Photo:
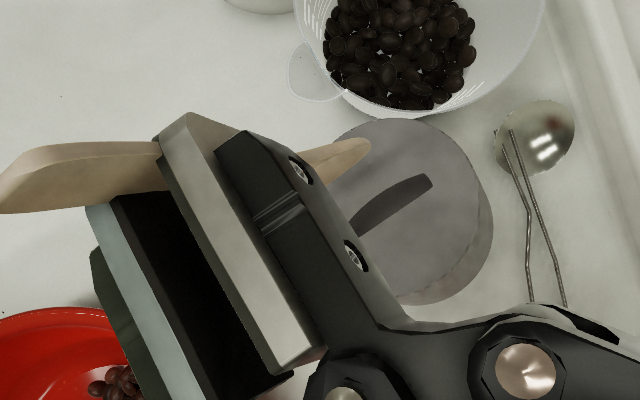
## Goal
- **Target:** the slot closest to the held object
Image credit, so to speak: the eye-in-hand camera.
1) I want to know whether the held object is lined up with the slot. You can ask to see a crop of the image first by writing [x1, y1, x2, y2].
[260, 100, 500, 340]
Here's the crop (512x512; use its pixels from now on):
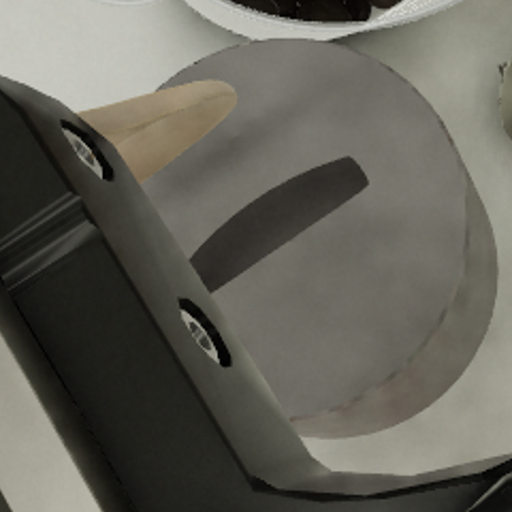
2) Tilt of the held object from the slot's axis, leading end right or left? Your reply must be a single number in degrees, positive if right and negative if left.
-3
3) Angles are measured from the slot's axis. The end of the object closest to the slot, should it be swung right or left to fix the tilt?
It should be swung right.
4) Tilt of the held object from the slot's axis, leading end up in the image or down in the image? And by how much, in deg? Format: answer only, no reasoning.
up, 16°
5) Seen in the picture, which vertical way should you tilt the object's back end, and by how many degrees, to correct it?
Up, 16°
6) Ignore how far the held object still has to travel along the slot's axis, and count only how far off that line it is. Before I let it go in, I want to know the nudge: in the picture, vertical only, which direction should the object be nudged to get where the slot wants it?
Down
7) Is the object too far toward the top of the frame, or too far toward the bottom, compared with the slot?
Too far toward the top
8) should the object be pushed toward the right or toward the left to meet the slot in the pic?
toward the right
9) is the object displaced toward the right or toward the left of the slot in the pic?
toward the left
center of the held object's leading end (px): [172, 150]
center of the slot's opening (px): [266, 223]
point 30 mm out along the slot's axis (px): [211, 178]
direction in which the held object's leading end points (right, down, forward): [0.30, -0.05, 0.95]
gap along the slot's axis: 27.5 mm
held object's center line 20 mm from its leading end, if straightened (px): [122, 110]
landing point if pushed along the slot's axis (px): [227, 194]
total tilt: 16°
